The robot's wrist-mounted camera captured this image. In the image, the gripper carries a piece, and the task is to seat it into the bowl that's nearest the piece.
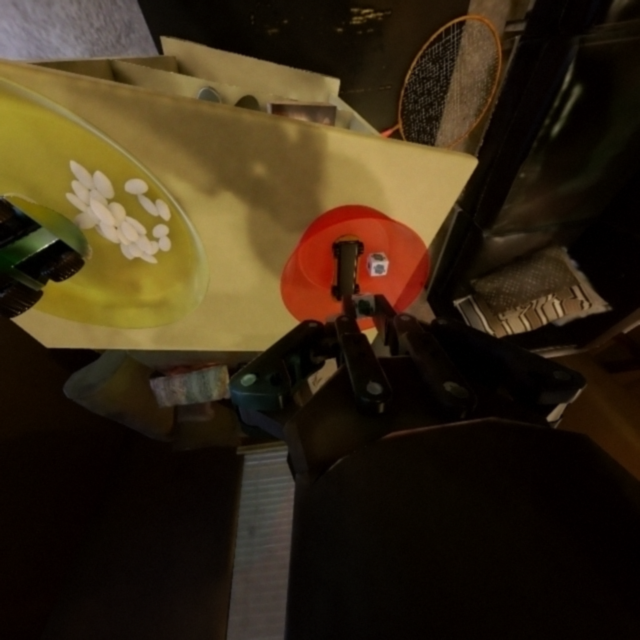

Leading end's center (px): (359, 303)
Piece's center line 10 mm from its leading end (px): (362, 306)
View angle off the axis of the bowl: 44 deg
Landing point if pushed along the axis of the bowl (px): (355, 288)
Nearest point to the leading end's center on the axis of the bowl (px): (358, 303)
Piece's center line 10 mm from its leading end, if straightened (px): (362, 313)
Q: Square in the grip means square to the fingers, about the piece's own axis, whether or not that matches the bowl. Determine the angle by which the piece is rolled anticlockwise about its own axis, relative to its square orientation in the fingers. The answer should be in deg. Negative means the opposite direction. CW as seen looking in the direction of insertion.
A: 9
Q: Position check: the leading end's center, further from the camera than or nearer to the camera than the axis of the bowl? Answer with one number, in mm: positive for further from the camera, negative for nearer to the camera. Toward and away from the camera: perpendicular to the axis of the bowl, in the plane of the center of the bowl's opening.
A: 0.3
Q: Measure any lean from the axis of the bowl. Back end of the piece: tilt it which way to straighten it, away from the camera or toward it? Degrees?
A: Away from the camera, 36°
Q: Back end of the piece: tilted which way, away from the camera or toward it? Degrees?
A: Toward the camera, 36°
